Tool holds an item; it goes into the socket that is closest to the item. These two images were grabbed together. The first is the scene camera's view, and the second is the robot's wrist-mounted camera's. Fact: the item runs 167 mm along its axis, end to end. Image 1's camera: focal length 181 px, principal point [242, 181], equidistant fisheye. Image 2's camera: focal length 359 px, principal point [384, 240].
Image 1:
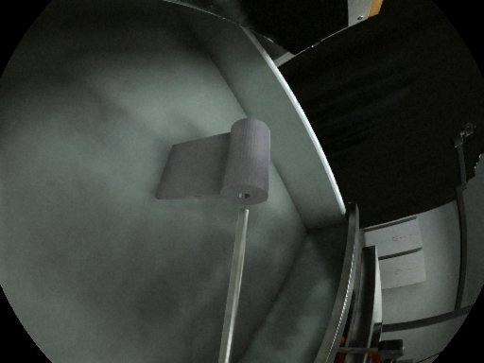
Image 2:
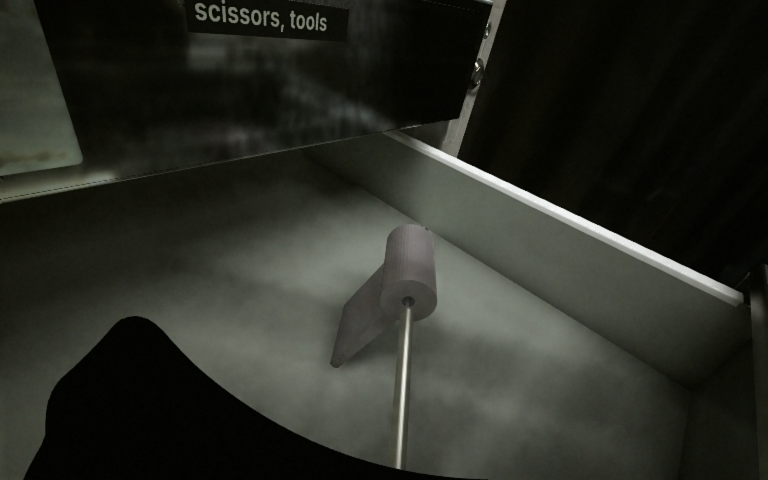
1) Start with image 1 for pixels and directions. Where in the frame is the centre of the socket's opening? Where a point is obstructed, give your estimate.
[244, 195]
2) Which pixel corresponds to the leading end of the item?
[244, 209]
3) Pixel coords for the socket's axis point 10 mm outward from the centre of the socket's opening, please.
[242, 216]
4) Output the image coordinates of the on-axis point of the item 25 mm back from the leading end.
[237, 268]
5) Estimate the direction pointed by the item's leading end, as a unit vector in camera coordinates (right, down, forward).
[0.12, -0.87, 0.48]
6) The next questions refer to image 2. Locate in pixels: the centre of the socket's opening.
[408, 301]
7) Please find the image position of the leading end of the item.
[407, 311]
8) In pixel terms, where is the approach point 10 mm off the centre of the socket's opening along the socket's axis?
[407, 320]
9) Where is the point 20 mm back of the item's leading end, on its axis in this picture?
[404, 356]
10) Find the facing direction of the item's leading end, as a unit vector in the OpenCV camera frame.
[0.10, -0.57, 0.82]
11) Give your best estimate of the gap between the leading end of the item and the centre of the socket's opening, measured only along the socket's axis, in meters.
0.0070
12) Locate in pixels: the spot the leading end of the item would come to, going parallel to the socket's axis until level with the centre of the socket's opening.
[407, 297]
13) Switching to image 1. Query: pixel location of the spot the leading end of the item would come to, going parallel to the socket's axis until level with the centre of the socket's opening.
[246, 194]
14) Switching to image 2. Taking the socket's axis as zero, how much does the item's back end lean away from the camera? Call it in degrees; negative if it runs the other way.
+1
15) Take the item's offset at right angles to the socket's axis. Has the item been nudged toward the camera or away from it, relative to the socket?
Toward it
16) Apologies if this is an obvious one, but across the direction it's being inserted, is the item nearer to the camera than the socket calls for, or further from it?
nearer
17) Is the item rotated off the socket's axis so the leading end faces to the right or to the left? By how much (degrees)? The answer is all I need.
1 degree right
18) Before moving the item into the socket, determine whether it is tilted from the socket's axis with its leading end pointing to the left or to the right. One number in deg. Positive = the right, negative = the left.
+1
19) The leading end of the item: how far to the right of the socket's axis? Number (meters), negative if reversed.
-0.0003
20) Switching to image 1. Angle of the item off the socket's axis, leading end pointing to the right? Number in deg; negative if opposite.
+1
